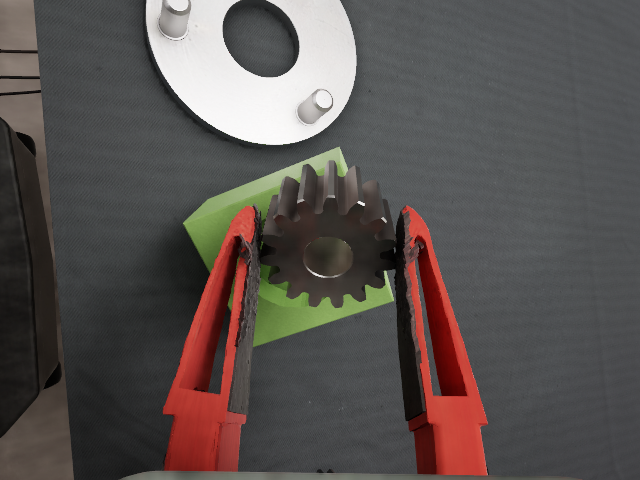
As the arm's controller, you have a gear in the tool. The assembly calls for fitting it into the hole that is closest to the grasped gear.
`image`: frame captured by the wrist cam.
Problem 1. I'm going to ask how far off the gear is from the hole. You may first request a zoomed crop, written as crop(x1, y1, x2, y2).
crop(160, 70, 530, 440)
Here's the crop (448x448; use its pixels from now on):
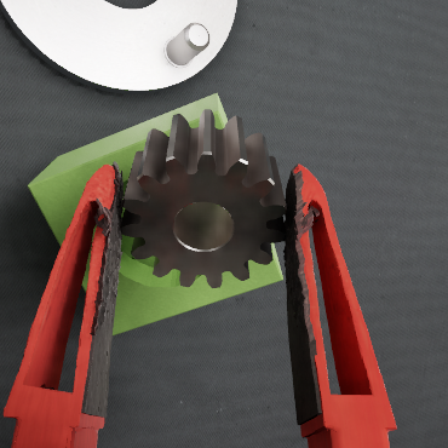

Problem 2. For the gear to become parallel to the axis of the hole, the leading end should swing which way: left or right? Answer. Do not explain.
right

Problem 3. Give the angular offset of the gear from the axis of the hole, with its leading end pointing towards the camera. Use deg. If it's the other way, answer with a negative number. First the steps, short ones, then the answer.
If it were straight, the gear would be seen about 18° from end-on
It's seen about 30° from end-on
Its tail end leans 30 - 18 = 12° farther from the camera, so its leading end points closer to the camera
Answer: 12

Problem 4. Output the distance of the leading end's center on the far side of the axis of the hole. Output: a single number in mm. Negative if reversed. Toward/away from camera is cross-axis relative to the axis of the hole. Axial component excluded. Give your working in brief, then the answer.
Leading end at [204, 176], hole at [160, 232]
Gap along the axis ≈ 28.5 mm
Pushed straight in, it lands at [205, 151]
Its miss has a component of 87.1 px closer to the camera
Scale that way ≈ 2.61 px/mm
Offset = 87.1 / 2.61 = 33.4 mm
Answer: -33.4
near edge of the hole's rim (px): [169, 172]
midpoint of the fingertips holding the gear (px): [204, 162]
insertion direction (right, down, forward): [0.03, -0.36, 0.93]
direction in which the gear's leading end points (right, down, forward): [0.03, -0.55, 0.83]
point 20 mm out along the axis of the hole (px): [155, 256]
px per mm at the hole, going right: 2.7
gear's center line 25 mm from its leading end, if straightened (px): [203, 207]
